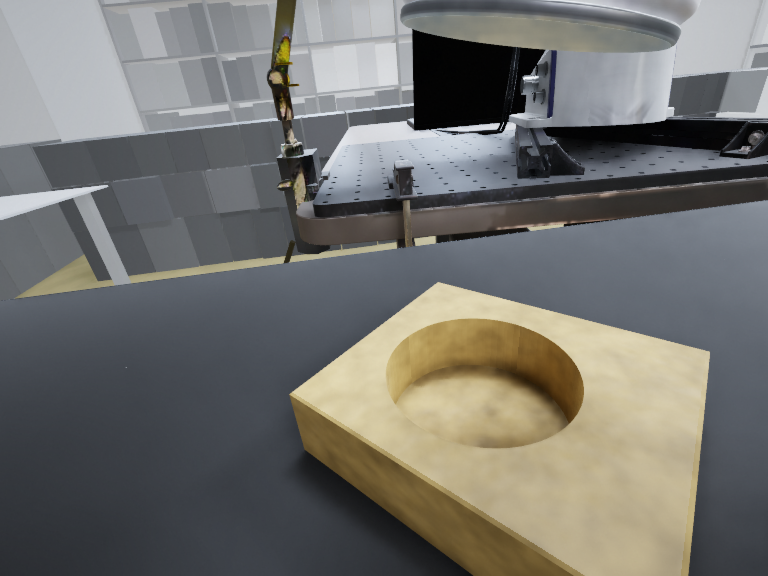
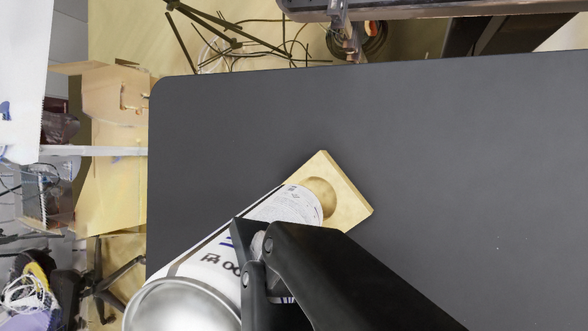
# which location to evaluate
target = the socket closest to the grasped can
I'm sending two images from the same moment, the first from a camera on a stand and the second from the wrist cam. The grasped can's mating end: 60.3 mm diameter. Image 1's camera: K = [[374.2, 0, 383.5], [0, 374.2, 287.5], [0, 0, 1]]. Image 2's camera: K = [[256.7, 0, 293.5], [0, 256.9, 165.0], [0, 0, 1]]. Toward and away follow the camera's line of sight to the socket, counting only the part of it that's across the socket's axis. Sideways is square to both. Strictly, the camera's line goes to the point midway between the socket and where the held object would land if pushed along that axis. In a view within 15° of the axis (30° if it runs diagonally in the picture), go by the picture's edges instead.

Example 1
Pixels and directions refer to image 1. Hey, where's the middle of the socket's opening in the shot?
(478, 369)
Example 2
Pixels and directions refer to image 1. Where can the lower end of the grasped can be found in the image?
(526, 37)
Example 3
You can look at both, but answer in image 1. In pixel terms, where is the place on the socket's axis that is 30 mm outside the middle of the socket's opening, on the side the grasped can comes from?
(481, 288)
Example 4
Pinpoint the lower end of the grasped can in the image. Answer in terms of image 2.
(293, 212)
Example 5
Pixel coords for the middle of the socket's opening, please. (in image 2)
(314, 199)
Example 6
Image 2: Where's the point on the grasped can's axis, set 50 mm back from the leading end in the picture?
(278, 231)
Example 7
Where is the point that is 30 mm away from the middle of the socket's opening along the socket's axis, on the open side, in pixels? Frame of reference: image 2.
(306, 203)
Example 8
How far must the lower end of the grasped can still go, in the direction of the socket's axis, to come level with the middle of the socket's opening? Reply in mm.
91.4 mm
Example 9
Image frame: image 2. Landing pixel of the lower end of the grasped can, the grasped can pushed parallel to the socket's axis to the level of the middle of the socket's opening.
(321, 197)
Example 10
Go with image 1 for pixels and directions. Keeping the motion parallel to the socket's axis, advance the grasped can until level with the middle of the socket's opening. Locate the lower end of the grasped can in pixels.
(503, 356)
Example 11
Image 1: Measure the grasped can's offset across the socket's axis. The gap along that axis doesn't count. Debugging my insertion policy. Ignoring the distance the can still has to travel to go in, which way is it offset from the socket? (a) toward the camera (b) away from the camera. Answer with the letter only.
b
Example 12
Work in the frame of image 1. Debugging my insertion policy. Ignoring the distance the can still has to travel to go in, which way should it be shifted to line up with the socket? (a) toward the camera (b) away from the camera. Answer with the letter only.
a
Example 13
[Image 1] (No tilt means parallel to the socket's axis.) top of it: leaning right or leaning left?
right
